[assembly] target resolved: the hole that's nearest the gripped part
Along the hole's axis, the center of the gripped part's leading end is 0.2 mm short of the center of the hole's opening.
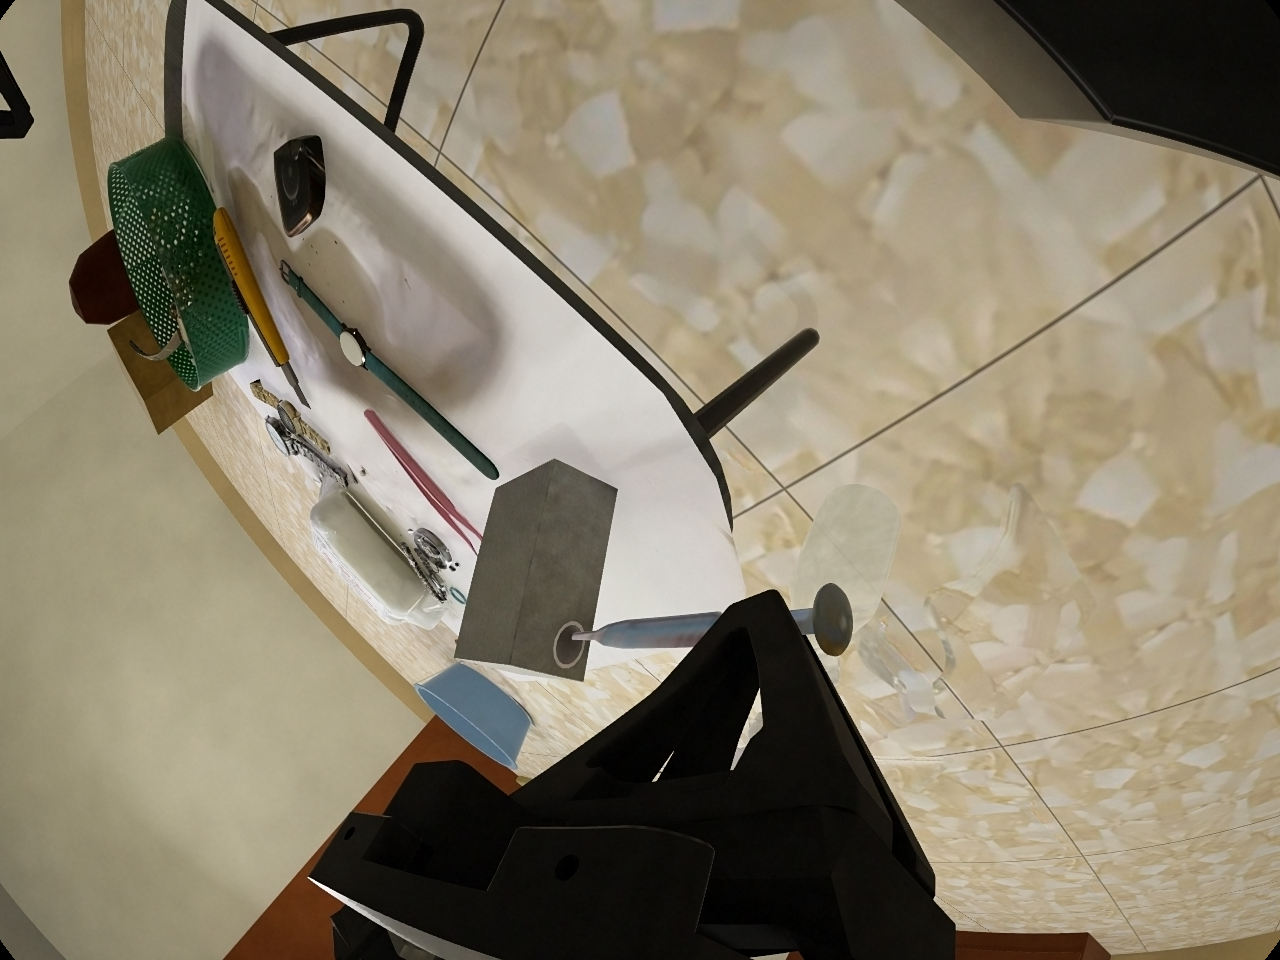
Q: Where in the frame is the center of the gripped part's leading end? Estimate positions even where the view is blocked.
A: (573,636)

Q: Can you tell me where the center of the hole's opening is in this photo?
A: (569,644)

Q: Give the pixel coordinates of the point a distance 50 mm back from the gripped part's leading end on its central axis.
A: (663,633)

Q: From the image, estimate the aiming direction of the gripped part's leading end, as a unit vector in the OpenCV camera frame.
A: [-0.63, 0.24, 0.74]

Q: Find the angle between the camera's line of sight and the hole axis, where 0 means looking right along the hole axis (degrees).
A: 33.0 degrees

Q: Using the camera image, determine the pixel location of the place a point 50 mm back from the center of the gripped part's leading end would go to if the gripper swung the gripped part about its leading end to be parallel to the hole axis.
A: (665,634)

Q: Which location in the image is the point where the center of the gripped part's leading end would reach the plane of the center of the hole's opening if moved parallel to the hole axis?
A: (572,636)

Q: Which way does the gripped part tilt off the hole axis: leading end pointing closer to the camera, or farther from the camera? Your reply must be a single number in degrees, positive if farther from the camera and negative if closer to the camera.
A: +1.2

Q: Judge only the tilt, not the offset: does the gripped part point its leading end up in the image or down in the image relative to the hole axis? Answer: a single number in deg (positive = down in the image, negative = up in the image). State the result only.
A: +0.2

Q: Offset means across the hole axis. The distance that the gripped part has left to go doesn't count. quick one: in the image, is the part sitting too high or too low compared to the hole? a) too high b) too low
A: a

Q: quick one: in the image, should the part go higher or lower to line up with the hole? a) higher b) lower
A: b

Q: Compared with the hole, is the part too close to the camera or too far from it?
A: Too far

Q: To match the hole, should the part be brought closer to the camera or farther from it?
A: Closer
